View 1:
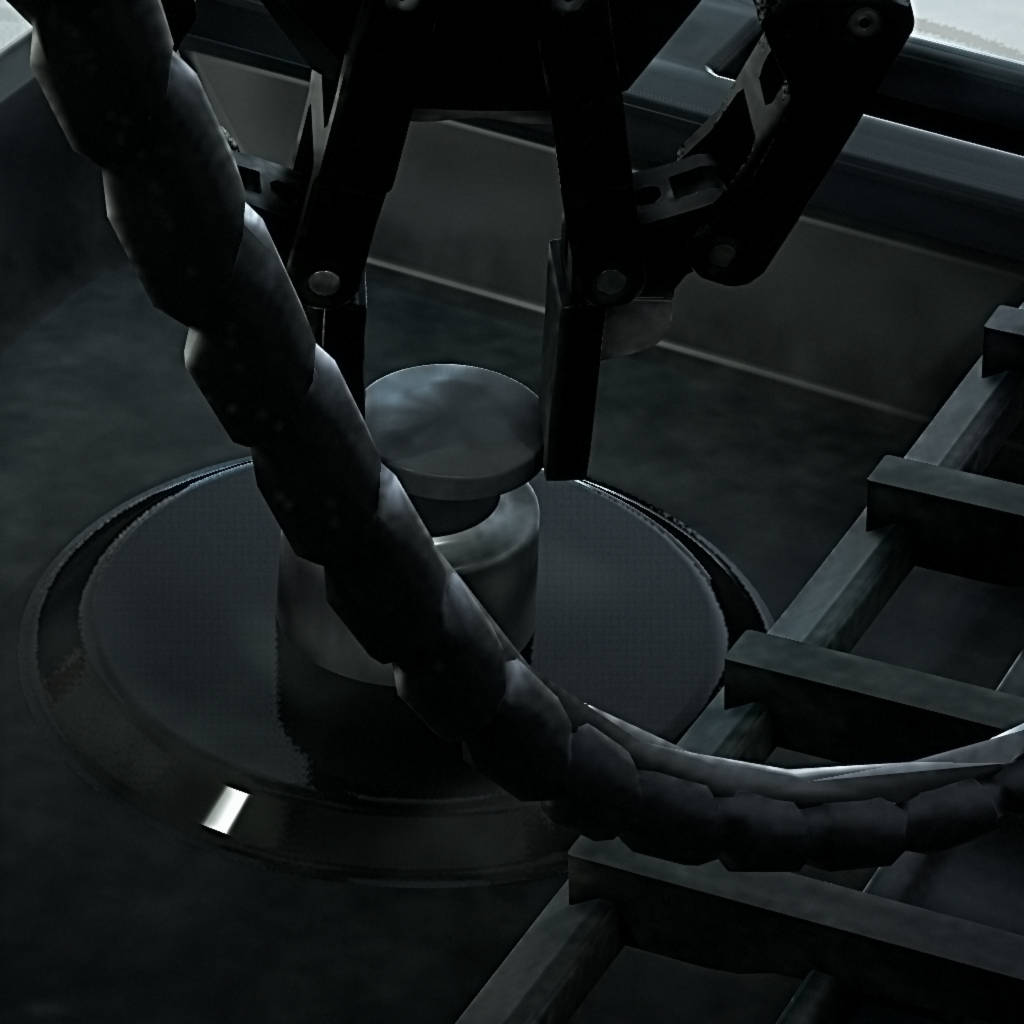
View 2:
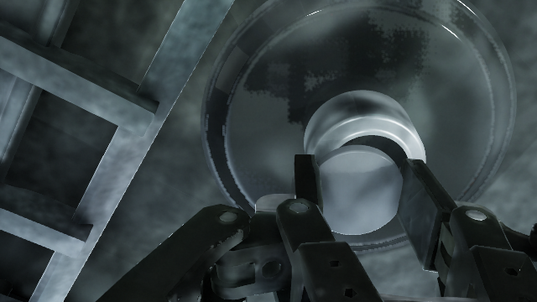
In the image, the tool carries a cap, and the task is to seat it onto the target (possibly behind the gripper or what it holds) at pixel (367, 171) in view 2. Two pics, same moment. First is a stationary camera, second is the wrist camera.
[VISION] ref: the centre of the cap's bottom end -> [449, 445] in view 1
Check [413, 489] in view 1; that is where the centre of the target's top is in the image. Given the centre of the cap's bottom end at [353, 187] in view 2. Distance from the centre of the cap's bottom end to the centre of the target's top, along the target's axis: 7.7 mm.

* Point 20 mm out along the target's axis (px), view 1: [418, 390]
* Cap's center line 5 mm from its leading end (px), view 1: [451, 421]
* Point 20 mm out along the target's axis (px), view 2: [377, 201]
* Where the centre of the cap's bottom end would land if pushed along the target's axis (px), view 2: [350, 176]
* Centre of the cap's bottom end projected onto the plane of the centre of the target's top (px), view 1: [447, 483]

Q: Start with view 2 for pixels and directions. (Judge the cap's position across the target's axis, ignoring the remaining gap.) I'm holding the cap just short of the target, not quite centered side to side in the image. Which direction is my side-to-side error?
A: Leftward.

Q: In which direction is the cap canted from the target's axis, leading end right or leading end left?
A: Left

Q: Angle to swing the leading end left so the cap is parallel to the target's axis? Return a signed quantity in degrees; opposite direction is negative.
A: -1.7

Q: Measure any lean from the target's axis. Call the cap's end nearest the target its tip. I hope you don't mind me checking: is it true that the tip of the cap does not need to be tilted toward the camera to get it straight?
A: No

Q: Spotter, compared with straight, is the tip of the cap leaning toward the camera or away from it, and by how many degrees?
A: Away from the camera, 3.1°
